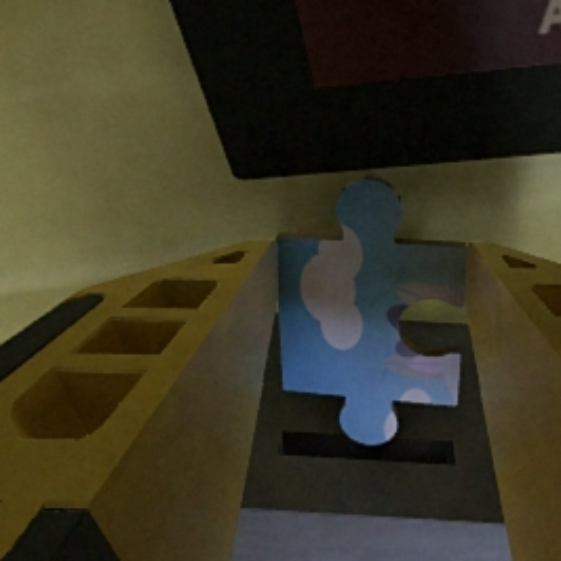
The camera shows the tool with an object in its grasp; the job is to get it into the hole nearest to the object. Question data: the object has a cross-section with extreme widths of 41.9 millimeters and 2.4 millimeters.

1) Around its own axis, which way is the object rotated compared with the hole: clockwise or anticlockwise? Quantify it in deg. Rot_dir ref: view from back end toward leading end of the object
Clockwise, 5 deg
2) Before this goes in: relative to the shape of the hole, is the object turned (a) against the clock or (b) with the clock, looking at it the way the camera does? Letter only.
b
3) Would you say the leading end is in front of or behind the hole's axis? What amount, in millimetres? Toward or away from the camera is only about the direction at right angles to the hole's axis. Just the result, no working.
In front, 0.4 mm
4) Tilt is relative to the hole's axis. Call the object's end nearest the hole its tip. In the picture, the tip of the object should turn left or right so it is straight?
left
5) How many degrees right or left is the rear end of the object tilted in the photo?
4° left.
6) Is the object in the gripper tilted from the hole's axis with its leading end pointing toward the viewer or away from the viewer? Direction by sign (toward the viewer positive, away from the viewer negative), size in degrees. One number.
13
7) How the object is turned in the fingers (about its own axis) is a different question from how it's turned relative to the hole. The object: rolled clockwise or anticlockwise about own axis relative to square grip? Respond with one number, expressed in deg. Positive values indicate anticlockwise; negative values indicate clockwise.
-6
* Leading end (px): (368, 439)
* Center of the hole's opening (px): (366, 447)
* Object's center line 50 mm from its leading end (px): (369, 262)
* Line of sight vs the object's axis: 40 deg
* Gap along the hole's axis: 4.7 mm
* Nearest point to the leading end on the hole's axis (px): (367, 437)
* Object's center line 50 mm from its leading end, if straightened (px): (382, 303)
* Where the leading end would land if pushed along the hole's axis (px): (367, 449)
